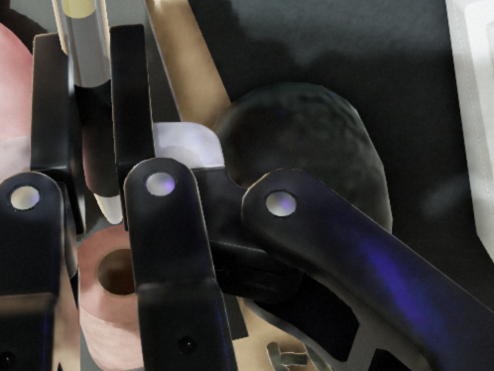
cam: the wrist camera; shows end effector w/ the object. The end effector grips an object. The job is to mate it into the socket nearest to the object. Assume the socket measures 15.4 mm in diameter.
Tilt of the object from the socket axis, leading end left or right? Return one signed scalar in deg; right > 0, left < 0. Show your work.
Leading end at (114, 218)
50 mm back along its center line: (95, 88)
If it were straight, that would be at (90, 88)
The difference has a component of 5.5 px right
At about 4.73 px/mm, that's 5.5 / 4.73 = 1.2 mm
Its tail end leans asin(1.2 / 50) = 1° that way, so its leading end points left
So: -1
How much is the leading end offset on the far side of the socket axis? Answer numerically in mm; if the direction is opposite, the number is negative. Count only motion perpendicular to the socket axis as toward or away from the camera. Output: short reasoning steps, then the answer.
Leading end at (114, 218), socket at (123, 271)
Gap along the axis ≈ 30.8 mm
Pushed straight in, it lands at (126, 275)
Its miss has a component of 4.7 px towards the camera
Scale that way ≈ 3.0 px/mm
Offset = 4.7 / 3.0 = 1.6 mm
So: -1.6
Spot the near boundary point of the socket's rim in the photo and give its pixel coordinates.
(128, 294)
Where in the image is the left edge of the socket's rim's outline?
(97, 276)
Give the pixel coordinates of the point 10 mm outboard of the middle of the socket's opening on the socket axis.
(120, 254)
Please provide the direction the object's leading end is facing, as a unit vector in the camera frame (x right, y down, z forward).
[0.08, 0.63, 0.77]
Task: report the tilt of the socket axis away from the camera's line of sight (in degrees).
30 degrees
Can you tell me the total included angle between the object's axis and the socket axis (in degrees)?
1 degree
